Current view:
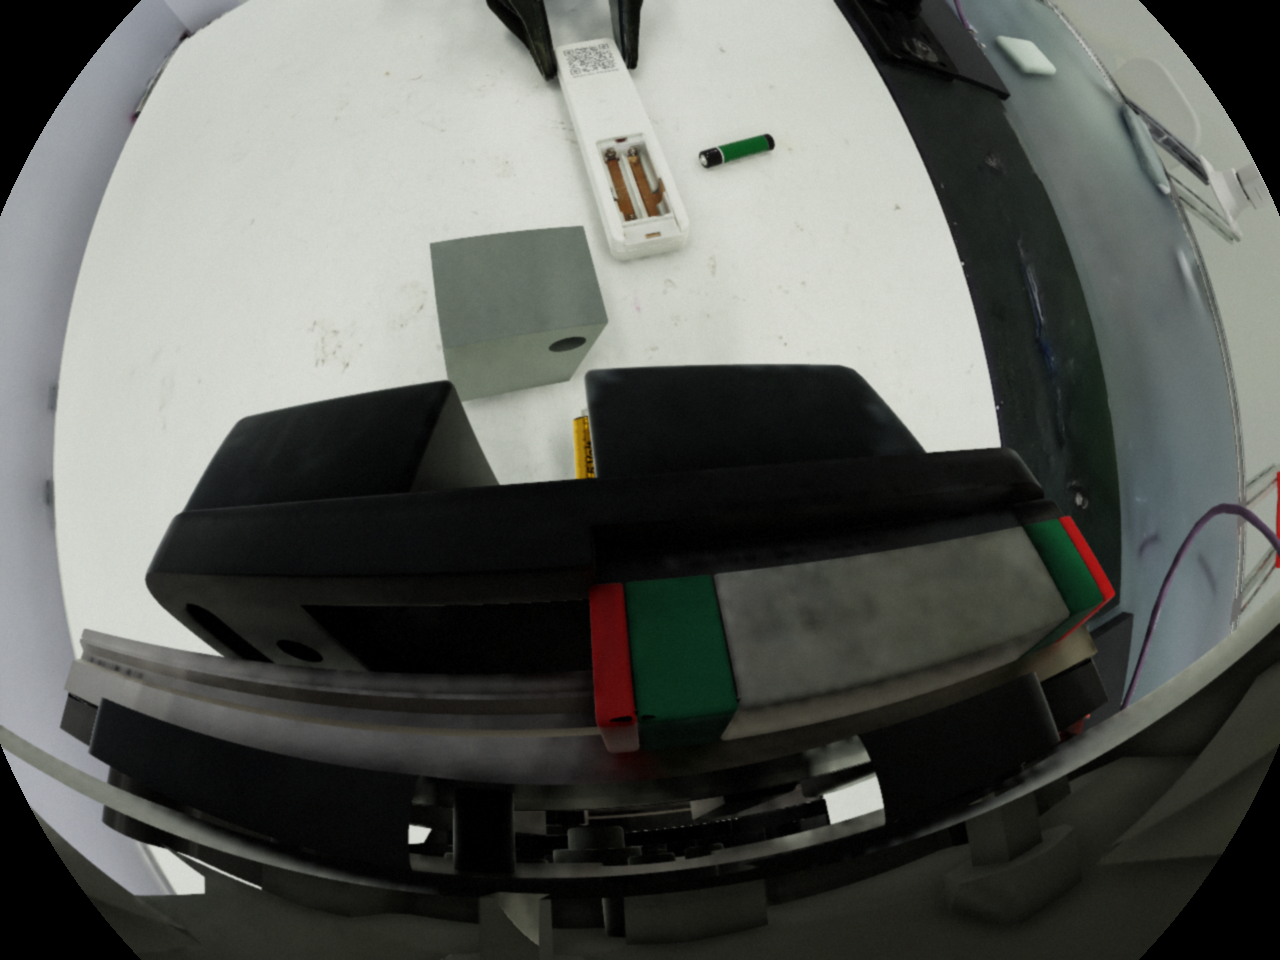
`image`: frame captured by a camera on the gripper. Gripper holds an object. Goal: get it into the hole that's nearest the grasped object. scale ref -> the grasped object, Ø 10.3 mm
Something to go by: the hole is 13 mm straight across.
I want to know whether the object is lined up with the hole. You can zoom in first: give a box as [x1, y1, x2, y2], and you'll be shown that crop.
[470, 290, 710, 530]
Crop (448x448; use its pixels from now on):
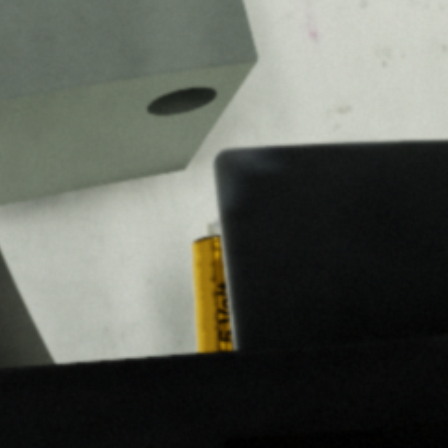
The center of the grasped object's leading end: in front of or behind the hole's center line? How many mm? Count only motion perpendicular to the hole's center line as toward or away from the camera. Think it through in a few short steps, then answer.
Leading end at [219, 241], hole at [182, 101]
Gap along the axis ≈ 26.3 mm
Pushed straight in, it lands at [186, 104]
Its miss has a component of 4.2 px away from the viewer
Scale that way ≈ 1.74 px/mm
Offset = 4.2 / 1.74 = 2.4 mm
=> Behind, 2.4 mm
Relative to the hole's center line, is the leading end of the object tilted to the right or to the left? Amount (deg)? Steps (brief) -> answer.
Leading end at [219, 241]
10 mm back along its center line: [222, 296]
If it were straight, that would be at [232, 295]
The difference has a component of 10.3 px to the left
At about 5.66 px/mm, that's 10.3 / 5.66 = 1.8 mm
Its back end leans asin(1.8 / 10) = 10° that way, so its leading end points to the right
=> Right, 10°
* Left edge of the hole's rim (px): [147, 110]
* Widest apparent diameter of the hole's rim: 72 px
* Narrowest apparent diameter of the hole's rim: 23 px
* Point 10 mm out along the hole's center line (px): [194, 152]
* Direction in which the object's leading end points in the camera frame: [-0.07, -0.99, 0.11]
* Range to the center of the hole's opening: 16.4 cm
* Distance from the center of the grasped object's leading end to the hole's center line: 2.5 mm
